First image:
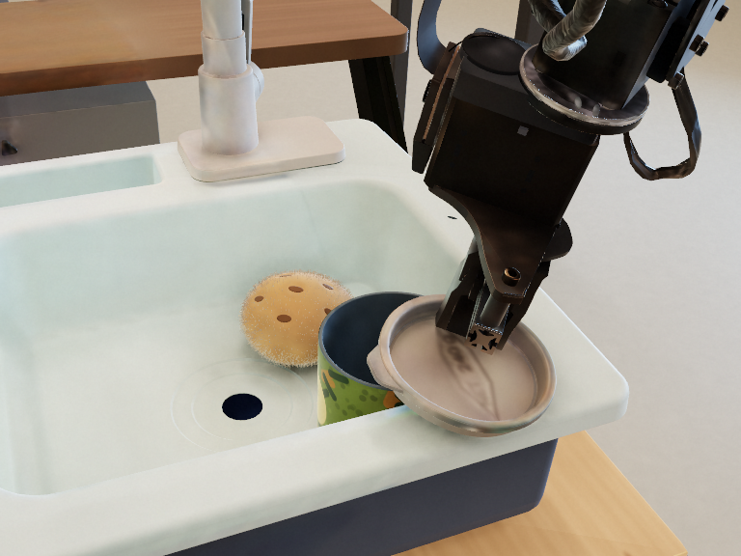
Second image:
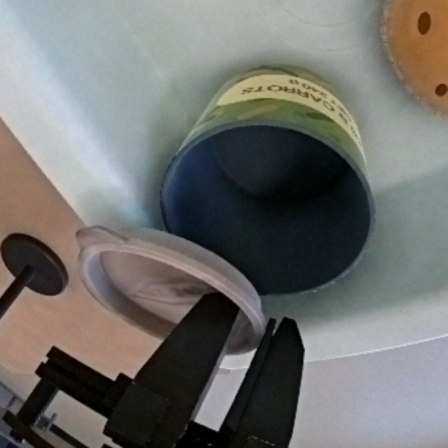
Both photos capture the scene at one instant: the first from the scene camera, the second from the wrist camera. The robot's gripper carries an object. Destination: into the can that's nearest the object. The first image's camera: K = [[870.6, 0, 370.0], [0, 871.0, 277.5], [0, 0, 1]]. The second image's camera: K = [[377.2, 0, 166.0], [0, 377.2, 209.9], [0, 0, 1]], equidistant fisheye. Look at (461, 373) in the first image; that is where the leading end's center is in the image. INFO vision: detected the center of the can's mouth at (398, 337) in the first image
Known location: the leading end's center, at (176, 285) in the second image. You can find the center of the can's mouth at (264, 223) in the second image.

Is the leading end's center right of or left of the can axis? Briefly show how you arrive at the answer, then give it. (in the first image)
Leading end at (461, 373), can at (398, 337)
Gap along the axis ≈ 7.3 mm
Pushed straight in, it lands at (459, 388)
Its miss has a component of 65.7 px right
Scale that way ≈ 2.64 px/mm
Offset = 65.7 / 2.64 = 24.9 mm
Answer: right
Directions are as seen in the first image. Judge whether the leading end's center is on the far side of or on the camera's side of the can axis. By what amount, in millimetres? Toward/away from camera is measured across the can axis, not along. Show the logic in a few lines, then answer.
The first image: leading end at (461, 373), can at (398, 337)
The second image: leading end at (176, 285), can at (264, 223)
Let g be the gap along the axis, d the offset away from the first image's camera, and s the offset to the right in the first image
s ≈ 24.9 mm
In the first image it looks -11.1 mm out along the axis: 0.79 g + 0.62 d - 0.03 s = -11.1
In the second image it looks -23.6 mm across the axis (right is positive): 0.99 d + 0.1 s = -23.6
Solving: g = 7.6 mm, d = -26.4 mm
Answer: 26.4 mm to the camera's side
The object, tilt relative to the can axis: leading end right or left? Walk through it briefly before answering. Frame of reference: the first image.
Leading end at (461, 373)
10 mm back along its center line: (469, 354)
If it were straight, that would be at (464, 351)
The difference has a component of 5.7 px right
At about 2.83 px/mm, that's 5.7 / 2.83 = 2.0 mm
Its back end leans asin(2.0 / 10) = 12° that way, so its leading end points left
Answer: left
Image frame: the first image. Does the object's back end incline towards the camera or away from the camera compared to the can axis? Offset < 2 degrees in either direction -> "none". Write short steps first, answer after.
Leading end at (461, 373)
10 mm back along its center line: (469, 354)
If it were straight, that would be at (464, 351)
The difference has a component of 1.5 px towards the camera
At about 1.76 px/mm, that's 1.5 / 1.76 = 0.9 mm
Its back end leans asin(0.9 / 10) = 5° that way, so its leading end points away from the camera
Answer: towards
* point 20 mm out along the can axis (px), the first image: (401, 295)
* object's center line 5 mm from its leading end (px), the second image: (170, 298)
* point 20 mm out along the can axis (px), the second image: (253, 273)
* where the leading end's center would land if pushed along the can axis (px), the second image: (182, 270)
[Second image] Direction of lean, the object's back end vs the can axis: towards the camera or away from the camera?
away
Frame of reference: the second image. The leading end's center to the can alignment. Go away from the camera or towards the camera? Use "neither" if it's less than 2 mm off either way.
towards
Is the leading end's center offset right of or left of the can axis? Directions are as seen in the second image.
left
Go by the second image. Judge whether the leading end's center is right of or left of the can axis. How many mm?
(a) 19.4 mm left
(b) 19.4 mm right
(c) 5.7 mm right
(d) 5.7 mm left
a
